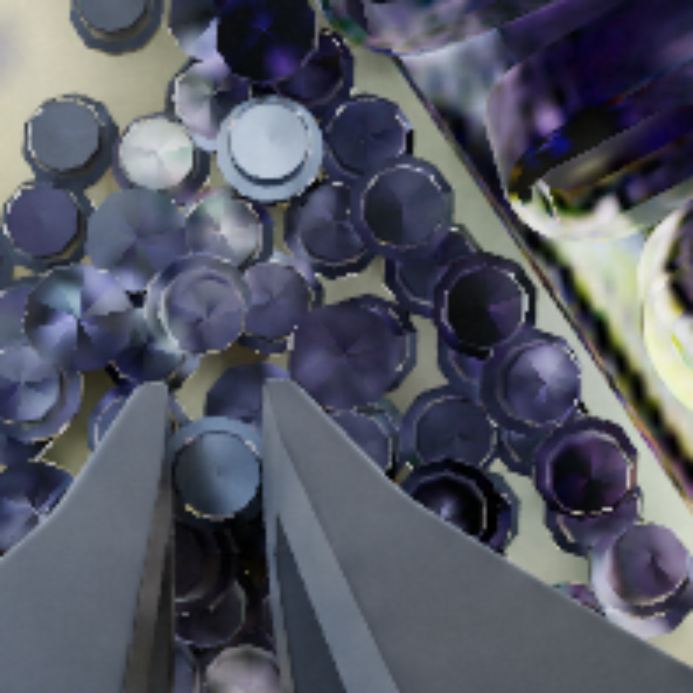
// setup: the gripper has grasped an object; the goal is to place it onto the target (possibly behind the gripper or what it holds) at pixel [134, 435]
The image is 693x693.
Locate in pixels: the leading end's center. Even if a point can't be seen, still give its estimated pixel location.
(215, 473)

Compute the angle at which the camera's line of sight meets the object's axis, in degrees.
3

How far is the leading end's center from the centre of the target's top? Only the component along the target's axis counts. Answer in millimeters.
Unclear from nearly end-on: about 0 to 12 mm. A look from the side would help.

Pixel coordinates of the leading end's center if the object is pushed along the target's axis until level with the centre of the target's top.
(219, 469)

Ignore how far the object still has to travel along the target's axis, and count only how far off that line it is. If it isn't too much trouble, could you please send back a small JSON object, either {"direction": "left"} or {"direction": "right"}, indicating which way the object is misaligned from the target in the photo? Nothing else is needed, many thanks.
{"direction": "right"}

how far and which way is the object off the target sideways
10.1 mm right

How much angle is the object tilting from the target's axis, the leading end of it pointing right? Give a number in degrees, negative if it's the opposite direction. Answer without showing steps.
-6

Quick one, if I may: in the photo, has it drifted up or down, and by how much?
Down, 4.0 mm

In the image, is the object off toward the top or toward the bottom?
Bottom
